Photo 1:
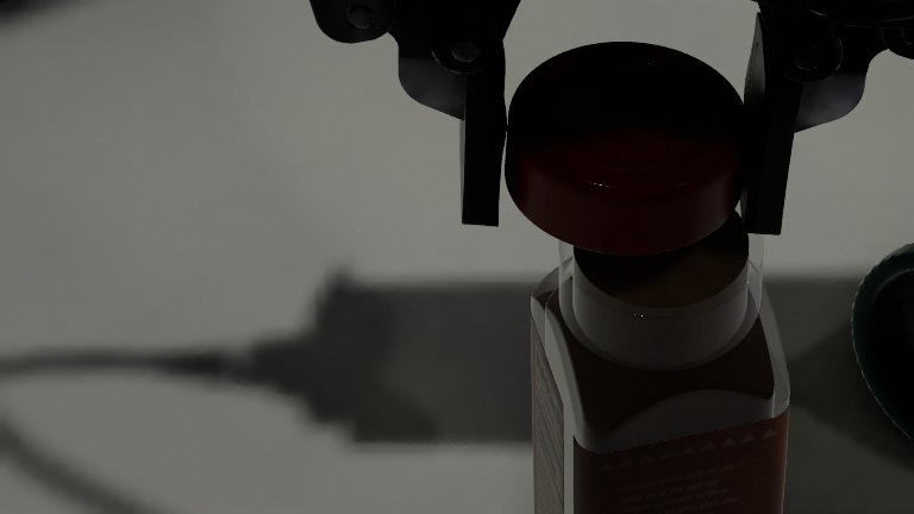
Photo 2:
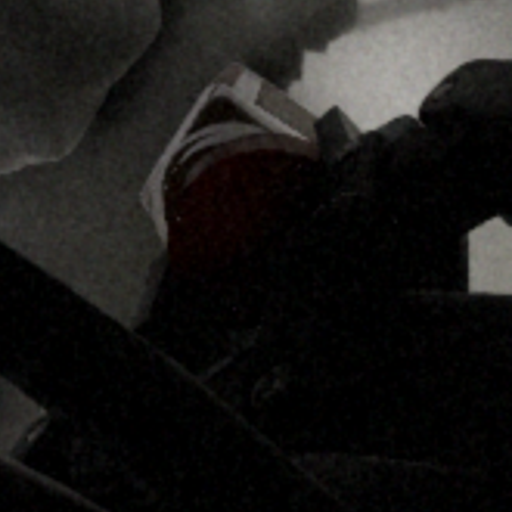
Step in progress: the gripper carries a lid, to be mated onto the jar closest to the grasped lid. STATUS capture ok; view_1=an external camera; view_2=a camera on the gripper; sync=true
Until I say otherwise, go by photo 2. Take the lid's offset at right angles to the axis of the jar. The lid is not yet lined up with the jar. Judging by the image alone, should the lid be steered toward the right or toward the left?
Toward the left
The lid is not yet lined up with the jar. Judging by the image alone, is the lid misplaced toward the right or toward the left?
Toward the right
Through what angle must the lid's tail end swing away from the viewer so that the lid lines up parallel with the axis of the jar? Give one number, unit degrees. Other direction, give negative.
-5
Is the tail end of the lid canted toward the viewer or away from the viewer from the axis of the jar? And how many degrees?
away, 5°
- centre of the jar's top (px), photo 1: [661, 242]
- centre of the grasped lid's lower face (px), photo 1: [623, 175]
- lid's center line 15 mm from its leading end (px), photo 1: [628, 114]
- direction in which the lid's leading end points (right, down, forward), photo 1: [-0.03, 0.73, 0.68]
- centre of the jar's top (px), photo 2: [229, 208]
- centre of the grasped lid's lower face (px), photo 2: [268, 223]
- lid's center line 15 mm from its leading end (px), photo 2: [267, 249]
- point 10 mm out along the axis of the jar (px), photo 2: [226, 220]
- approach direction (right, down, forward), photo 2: [-0.05, -0.29, 0.95]
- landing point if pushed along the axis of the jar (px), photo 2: [269, 211]
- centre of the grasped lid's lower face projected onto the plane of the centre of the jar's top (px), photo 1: [623, 215]
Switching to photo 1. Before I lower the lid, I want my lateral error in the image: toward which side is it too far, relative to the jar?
The left.
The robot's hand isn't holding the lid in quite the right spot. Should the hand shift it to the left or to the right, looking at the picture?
It should shift it to the right.
